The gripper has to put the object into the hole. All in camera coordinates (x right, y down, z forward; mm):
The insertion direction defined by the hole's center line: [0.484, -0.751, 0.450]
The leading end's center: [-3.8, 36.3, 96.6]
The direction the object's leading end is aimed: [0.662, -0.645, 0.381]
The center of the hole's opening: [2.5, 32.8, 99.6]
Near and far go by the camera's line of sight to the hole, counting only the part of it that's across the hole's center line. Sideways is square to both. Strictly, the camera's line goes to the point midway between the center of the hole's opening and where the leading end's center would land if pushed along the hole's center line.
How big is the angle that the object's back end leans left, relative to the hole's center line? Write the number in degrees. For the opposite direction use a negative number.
+12.4

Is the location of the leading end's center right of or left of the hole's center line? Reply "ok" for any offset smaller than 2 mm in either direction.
left

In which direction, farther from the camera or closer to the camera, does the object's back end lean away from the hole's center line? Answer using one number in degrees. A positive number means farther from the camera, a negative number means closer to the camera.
+1.6

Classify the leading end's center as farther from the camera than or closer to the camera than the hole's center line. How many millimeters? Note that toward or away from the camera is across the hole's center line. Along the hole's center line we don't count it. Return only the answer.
0.3 mm closer
